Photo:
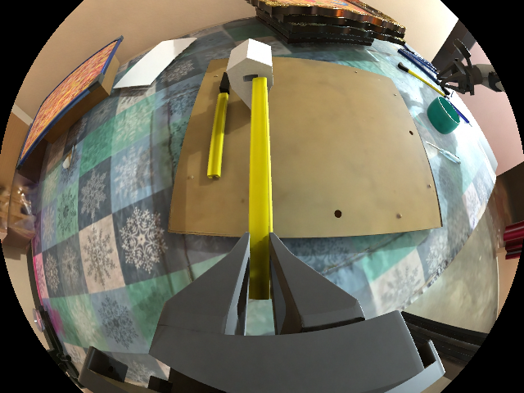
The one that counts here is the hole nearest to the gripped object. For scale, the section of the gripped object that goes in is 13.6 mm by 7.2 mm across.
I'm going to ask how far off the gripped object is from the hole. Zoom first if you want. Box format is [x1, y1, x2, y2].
[220, 40, 320, 140]
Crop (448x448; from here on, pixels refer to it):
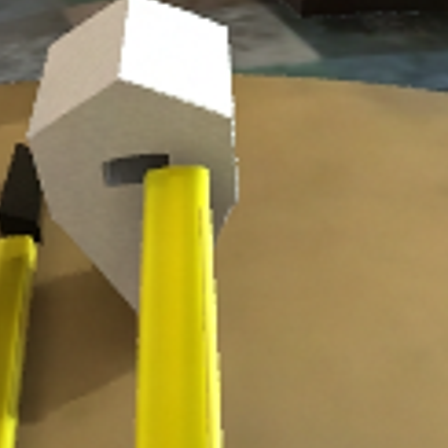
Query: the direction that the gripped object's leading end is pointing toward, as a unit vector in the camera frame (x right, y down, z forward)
[0.00, -0.97, 0.24]
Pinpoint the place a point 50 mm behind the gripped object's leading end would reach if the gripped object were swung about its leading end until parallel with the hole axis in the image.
(173, 346)
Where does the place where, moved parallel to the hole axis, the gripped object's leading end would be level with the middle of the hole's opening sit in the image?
(176, 171)
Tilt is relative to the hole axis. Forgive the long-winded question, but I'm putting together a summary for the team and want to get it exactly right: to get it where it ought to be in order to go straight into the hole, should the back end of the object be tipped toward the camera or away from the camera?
Toward
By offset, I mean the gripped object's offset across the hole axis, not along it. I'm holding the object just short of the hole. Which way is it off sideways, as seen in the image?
Right.
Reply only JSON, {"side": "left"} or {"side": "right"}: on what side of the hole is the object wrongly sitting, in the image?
{"side": "right"}
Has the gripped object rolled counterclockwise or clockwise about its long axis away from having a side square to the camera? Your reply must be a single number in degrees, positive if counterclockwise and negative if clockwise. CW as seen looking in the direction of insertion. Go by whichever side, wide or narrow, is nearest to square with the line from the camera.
6.3
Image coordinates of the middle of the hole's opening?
(136, 169)
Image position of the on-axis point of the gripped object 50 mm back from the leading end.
(176, 355)
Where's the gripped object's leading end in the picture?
(176, 178)
